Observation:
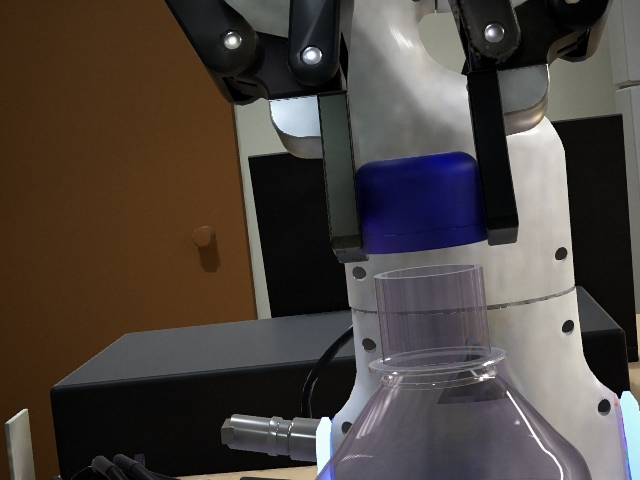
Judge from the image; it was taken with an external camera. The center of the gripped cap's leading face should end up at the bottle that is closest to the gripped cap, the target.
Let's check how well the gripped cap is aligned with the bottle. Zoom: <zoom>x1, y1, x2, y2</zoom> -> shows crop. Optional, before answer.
<zoom>300, 100, 530, 330</zoom>
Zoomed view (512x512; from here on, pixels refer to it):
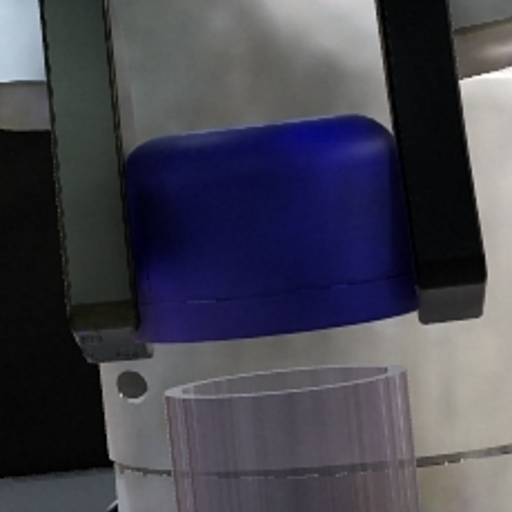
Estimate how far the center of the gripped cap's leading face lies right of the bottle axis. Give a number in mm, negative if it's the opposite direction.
-0.2
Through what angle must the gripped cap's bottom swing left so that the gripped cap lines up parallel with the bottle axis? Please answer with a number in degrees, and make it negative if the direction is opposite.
0.5
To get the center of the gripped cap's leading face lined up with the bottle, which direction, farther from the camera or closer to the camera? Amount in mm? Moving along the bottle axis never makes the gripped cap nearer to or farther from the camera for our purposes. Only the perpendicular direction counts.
Hard to tell from this view: probably between 4.0 mm closer and 6.0 mm farther. A closer look or another angle would help.
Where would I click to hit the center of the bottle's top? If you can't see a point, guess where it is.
(284, 380)
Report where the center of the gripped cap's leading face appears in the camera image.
(276, 323)
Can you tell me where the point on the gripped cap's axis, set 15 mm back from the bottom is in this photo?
(260, 180)
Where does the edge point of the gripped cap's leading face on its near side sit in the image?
(277, 335)
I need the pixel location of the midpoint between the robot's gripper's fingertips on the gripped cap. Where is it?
(277, 326)
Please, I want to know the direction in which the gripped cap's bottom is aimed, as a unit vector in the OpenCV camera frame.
[0.12, 0.99, 0.07]
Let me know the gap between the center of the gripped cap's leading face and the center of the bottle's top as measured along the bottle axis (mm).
5.8
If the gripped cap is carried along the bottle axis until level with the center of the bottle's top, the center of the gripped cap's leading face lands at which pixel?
(282, 379)
